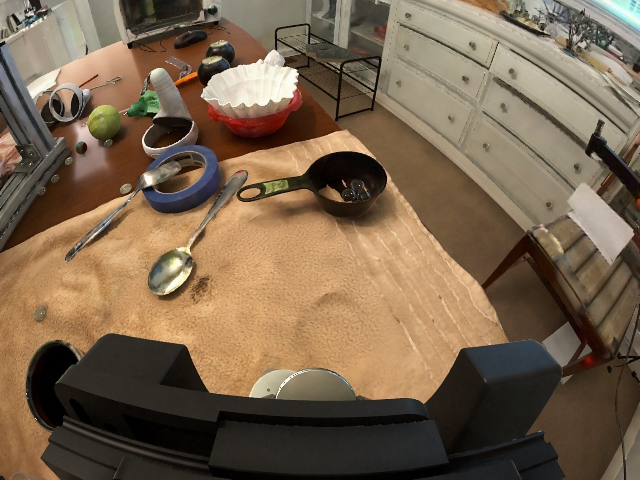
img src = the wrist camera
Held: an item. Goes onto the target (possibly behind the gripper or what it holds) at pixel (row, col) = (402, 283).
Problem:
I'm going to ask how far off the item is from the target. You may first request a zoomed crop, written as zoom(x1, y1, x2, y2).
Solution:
zoom(200, 280, 400, 480)
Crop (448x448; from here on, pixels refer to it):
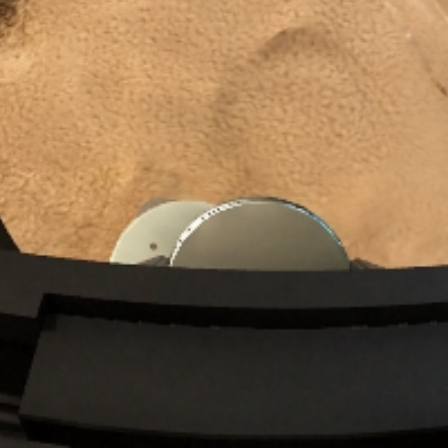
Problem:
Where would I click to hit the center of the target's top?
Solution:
(187, 275)
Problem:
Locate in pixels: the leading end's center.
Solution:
(258, 285)
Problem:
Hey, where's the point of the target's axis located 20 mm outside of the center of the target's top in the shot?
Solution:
(179, 268)
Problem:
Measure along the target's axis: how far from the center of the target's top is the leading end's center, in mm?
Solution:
Unclear when looking along the axis: roughly 0 to 15 mm. A side view would help.
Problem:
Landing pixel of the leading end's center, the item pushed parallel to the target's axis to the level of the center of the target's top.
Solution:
(258, 286)
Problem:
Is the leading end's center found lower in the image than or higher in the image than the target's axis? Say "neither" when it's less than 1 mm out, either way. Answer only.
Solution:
lower
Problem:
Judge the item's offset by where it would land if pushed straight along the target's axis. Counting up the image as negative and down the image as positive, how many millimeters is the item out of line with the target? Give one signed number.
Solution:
+2 mm
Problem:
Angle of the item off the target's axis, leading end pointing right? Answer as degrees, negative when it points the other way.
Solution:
0.2
